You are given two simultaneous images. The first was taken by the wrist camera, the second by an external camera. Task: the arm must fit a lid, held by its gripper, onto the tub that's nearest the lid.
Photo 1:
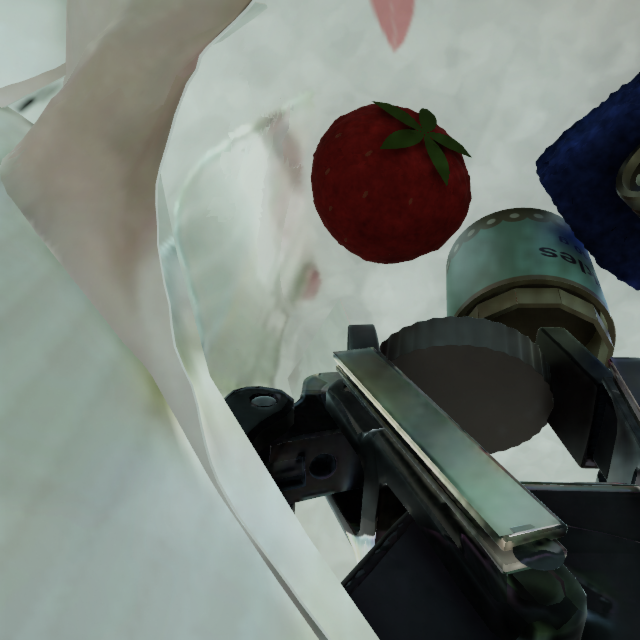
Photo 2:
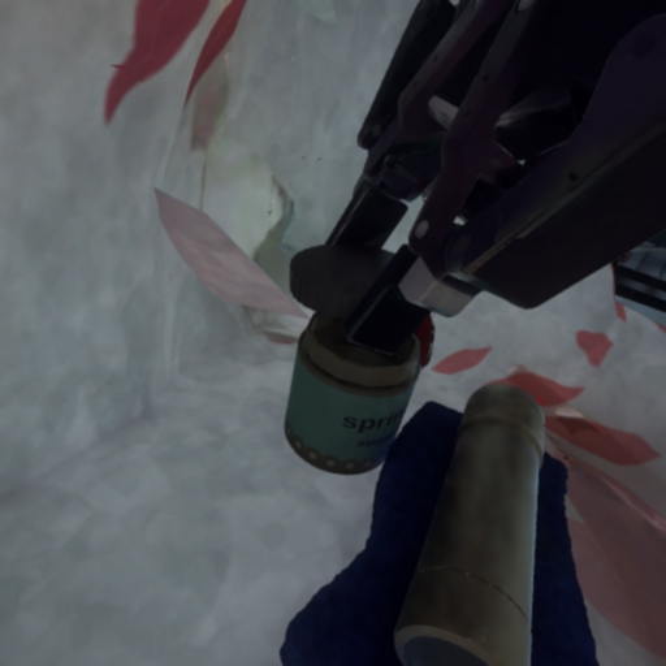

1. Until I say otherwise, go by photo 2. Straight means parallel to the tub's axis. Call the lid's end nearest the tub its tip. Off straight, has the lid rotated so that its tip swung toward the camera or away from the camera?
Away from the camera
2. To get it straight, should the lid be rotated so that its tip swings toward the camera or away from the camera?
Toward the camera
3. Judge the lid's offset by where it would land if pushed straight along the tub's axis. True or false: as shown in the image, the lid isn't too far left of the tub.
False
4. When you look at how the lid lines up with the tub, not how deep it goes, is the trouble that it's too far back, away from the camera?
Yes
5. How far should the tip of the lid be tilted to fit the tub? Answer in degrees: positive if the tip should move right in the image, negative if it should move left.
-7°
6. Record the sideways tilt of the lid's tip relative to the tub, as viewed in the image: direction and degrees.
Right, 7°
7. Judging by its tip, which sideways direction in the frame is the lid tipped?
Right
